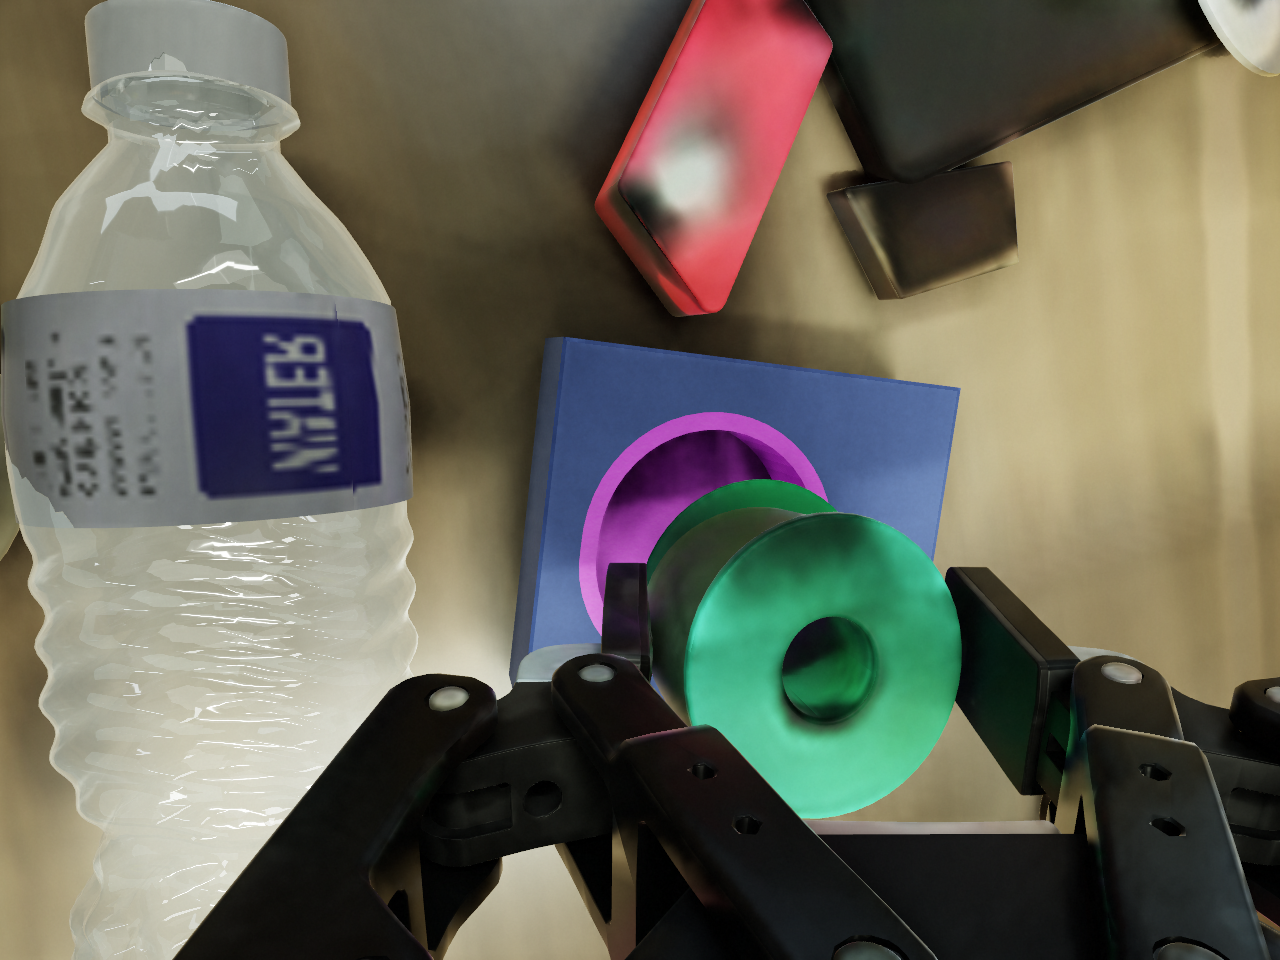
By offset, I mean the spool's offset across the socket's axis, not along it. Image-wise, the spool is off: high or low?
Low
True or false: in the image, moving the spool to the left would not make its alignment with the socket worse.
True
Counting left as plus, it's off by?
-4 mm
